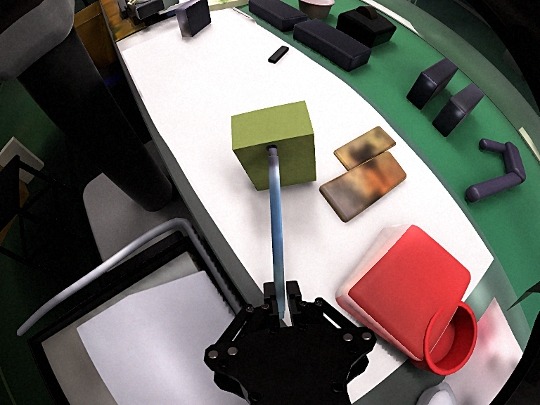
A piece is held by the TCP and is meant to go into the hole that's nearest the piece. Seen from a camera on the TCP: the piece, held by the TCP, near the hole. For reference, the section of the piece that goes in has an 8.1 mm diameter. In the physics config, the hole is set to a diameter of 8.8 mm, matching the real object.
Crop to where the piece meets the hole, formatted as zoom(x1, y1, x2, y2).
zoom(210, 100, 310, 200)
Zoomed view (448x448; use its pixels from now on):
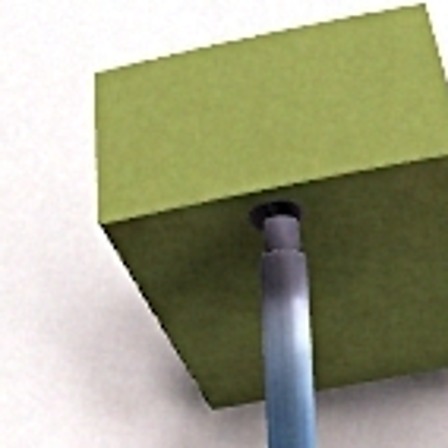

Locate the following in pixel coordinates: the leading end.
(280, 220)

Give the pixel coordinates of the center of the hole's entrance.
(276, 216)

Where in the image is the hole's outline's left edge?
(251, 219)

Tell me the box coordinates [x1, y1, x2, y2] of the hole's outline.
[251, 201, 300, 230]

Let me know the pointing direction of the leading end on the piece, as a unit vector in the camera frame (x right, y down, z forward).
[-0.05, -1.00, 0.05]

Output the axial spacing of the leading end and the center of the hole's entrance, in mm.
2.9 mm

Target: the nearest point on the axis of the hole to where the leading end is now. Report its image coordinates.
(278, 229)

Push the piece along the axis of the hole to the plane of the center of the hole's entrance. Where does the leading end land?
(278, 206)

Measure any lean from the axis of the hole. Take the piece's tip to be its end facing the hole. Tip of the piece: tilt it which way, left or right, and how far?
5° to the left

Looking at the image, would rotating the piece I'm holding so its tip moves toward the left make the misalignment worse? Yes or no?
No

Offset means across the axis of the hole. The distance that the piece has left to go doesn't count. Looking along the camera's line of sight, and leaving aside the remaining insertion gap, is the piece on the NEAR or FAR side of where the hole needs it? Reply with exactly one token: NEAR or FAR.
NEAR

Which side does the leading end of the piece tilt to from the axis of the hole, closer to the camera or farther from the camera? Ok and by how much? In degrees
closer, 19°
